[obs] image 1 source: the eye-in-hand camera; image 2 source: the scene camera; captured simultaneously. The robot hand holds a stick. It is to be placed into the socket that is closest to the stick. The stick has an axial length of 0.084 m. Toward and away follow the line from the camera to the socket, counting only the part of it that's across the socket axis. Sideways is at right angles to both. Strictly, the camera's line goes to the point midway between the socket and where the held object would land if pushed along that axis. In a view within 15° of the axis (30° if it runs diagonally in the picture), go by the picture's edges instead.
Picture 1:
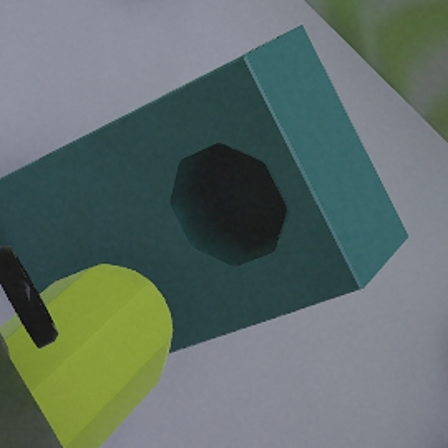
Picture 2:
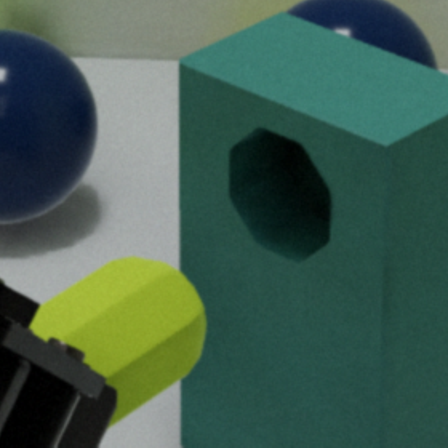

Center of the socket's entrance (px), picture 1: [226, 205]
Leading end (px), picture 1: [129, 309]
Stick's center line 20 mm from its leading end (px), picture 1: [52, 382]
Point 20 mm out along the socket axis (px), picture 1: [167, 250]
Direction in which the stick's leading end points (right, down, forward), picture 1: [0.49, -0.36, 0.79]
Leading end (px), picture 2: [169, 305]
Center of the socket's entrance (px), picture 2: [279, 195]
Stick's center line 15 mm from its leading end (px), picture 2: [99, 351]
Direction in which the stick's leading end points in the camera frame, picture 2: [0.64, -0.37, 0.68]
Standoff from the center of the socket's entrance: 28.1 mm
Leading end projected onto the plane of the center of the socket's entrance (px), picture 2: [302, 234]
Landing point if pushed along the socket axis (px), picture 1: [216, 239]
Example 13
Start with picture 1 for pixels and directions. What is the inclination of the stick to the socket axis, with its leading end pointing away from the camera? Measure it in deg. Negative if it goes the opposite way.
-3
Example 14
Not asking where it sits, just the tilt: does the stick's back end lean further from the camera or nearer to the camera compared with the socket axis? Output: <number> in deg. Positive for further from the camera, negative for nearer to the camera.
3
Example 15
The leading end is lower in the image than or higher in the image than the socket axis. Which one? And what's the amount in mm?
Lower, 3.4 mm
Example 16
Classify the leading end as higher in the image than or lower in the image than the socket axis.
Lower
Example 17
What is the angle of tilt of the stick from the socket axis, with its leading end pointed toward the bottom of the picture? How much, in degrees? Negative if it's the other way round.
-3
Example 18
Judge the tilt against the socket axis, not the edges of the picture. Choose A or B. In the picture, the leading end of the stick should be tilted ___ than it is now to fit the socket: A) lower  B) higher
A
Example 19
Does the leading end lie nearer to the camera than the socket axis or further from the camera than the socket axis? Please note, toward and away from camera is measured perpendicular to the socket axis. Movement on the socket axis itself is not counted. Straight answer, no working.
Further
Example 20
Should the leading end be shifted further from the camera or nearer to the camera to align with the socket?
Nearer
